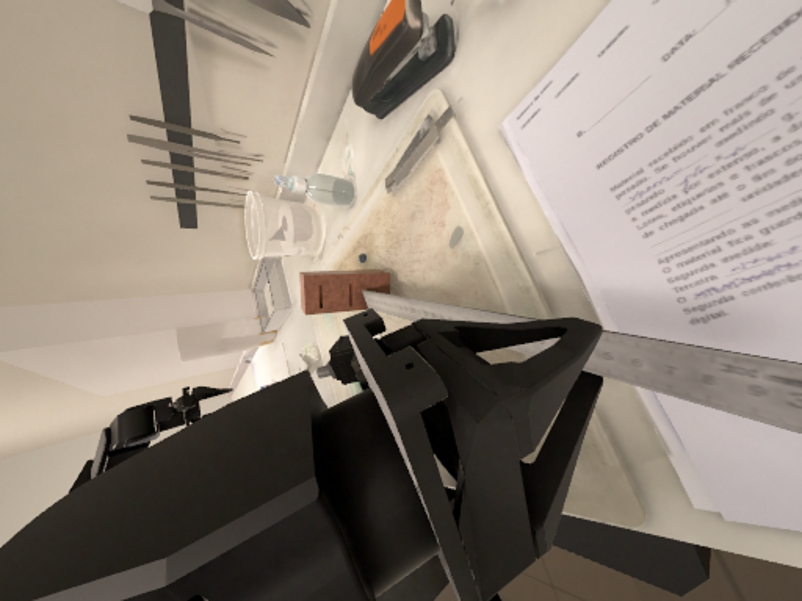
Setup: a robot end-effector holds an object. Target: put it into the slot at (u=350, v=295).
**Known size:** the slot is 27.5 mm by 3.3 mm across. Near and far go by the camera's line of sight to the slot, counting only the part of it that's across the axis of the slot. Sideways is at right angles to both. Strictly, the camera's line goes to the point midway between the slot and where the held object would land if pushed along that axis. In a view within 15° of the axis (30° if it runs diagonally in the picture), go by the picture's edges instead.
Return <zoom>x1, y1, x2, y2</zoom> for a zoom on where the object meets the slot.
<zoom>290, 230, 450, 390</zoom>
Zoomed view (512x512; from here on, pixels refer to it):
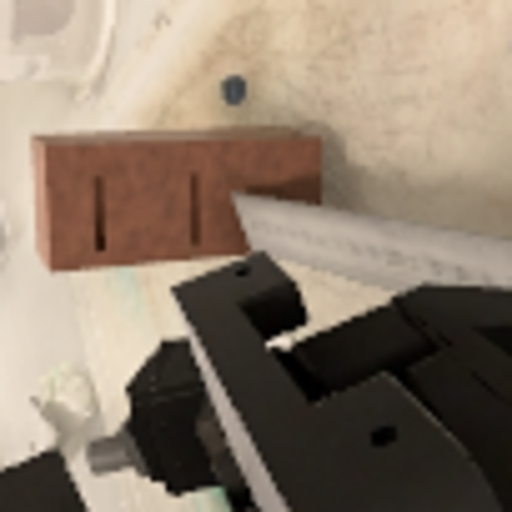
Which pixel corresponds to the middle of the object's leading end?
[241, 221]
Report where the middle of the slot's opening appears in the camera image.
[194, 208]
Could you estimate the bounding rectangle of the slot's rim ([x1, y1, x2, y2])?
[190, 172, 199, 244]
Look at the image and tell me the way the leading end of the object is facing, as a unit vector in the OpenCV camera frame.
[-0.55, -0.11, 0.83]
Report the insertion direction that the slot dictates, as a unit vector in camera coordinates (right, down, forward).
[-0.46, -0.19, 0.87]
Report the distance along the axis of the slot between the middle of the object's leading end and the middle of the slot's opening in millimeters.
Hard to tell from this far: about 0 to 31 mm. A closer look would settle it.
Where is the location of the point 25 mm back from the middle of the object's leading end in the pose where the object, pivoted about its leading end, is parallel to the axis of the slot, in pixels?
[265, 234]
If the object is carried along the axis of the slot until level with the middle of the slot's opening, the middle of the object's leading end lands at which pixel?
[239, 219]
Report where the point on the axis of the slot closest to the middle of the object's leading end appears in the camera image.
[197, 210]
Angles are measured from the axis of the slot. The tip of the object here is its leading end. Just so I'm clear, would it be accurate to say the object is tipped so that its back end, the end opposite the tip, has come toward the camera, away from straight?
No
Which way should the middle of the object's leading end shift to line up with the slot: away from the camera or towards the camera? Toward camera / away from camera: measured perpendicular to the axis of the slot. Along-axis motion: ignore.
Towards
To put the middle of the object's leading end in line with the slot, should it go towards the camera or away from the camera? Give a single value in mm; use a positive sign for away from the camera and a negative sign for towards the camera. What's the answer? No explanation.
-18.0
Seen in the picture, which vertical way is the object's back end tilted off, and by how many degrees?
Up, 7°
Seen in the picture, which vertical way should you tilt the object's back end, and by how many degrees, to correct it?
Down, 7°
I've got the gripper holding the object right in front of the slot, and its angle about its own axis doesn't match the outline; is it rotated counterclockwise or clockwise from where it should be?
It's rotated 19° counterclockwise from where it should be.
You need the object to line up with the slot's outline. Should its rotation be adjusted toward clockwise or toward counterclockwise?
It should be adjusted toward clockwise.
